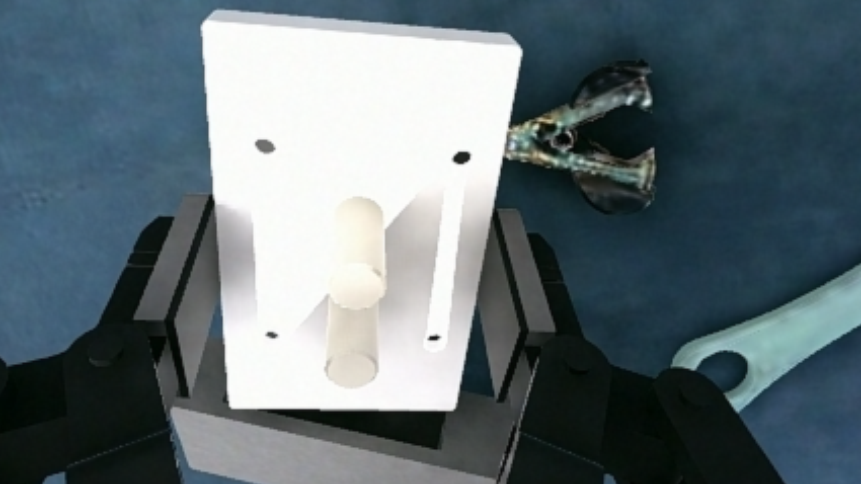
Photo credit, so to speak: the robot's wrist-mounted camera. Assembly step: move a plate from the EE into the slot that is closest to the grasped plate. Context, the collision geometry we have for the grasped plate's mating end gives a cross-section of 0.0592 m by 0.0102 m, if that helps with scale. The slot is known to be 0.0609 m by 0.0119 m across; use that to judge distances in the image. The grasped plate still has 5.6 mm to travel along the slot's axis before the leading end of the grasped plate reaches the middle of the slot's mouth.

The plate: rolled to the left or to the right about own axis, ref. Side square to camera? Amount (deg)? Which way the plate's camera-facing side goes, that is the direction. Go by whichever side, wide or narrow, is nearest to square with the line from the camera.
1 degree right
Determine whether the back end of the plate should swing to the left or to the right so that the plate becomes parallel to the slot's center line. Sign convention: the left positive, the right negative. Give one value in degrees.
+1
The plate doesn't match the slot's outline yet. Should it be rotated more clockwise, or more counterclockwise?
It should be rotated more clockwise.
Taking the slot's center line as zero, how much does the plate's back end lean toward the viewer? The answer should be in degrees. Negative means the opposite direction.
-13
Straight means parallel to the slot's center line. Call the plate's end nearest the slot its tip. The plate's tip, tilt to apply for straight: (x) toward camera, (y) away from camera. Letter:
y
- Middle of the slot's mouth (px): [336, 405]
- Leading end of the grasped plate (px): [345, 395]
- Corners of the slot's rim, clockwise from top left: [238, 364], [447, 409], [441, 451], [221, 401]
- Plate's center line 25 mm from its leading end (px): [349, 324]
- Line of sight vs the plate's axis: 42 degrees
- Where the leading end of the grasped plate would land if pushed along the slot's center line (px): [344, 405]
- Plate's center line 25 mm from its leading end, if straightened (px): [347, 341]
